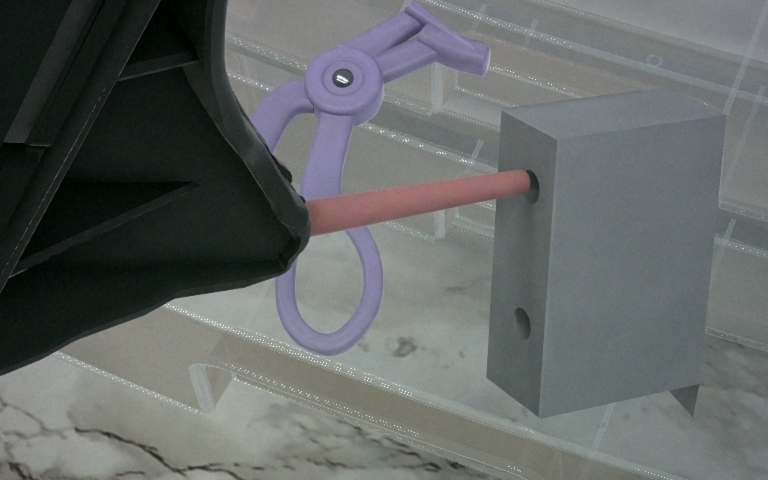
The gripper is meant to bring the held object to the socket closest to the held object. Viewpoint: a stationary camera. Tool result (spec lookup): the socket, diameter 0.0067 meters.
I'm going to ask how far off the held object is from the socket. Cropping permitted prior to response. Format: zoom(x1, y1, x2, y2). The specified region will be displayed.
zoom(380, 40, 610, 270)
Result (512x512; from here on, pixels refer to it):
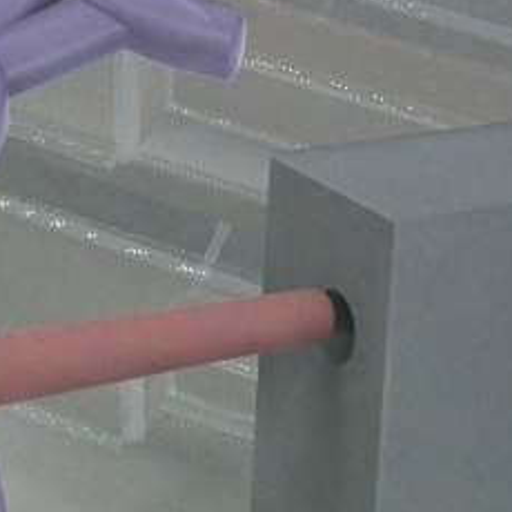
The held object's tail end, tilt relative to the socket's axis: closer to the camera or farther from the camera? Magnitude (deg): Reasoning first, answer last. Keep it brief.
Leading end at (324, 313)
20 mm back along its center line: (133, 346)
If it were straight, that would be at (125, 343)
The difference has a component of 6.3 px closer to the camera
At about 5.59 px/mm, that's 6.3 / 5.59 = 1.1 mm
Its tail end leans asin(1.1 / 20) = 3° that way, so its leading end points farther from the camera
Answer: closer, 3 deg
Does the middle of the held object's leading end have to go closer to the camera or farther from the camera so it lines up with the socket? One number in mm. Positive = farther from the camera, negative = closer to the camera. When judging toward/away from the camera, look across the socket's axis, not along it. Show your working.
Leading end at (324, 313), socket at (334, 327)
Gap along the axis ≈ 1.3 mm
Pushed straight in, it lands at (336, 311)
Its miss has a component of 4.6 px closer to the camera
Scale that way ≈ 5.93 px/mm
Offset = 4.6 / 5.93 = 0.8 mm
Answer: +0.8
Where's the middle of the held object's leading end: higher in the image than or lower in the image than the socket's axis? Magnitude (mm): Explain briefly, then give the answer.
Leading end at (324, 313), socket at (334, 327)
Gap along the axis ≈ 1.3 mm
Pushed straight in, it lands at (336, 311)
Its miss has a component of 15.5 px up in the image
Scale that way ≈ 11.37 px/mm
Offset = 15.5 / 11.37 = 1.4 mm
Answer: higher, 1.4 mm
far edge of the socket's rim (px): (315, 330)
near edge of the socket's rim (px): (354, 324)
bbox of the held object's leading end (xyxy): [308, 286, 339, 339]
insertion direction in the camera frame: [0.88, -0.14, 0.45]
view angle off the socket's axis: 59 deg
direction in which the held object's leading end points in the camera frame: [0.85, -0.16, 0.50]
